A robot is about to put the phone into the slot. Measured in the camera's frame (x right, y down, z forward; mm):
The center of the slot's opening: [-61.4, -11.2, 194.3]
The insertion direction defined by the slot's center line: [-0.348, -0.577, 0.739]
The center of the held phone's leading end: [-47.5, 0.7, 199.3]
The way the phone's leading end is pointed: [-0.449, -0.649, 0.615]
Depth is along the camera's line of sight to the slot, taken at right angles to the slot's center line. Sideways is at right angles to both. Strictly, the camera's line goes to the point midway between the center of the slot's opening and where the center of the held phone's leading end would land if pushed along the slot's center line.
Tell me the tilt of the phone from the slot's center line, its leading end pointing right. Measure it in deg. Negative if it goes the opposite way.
-6
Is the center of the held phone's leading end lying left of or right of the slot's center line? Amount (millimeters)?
right, 11.4 mm
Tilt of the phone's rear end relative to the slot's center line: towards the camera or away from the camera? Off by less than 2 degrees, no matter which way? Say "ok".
away
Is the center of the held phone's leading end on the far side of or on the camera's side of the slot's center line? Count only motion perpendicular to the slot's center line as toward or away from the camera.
far side
